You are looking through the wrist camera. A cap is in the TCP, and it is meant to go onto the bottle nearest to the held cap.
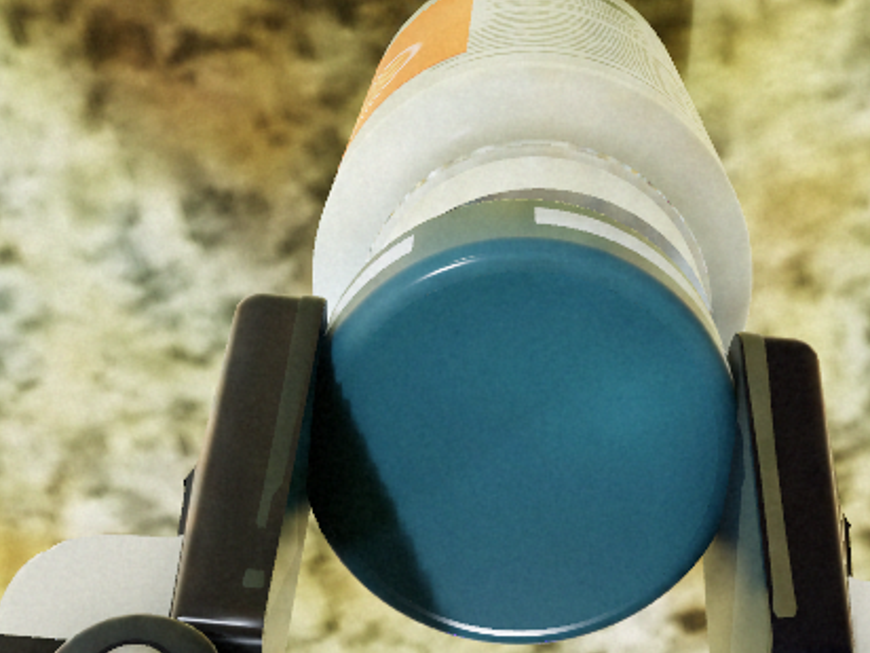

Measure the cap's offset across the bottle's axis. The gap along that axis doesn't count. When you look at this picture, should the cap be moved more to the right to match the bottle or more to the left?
right

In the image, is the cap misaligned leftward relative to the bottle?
Yes

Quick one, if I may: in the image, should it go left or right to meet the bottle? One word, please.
right
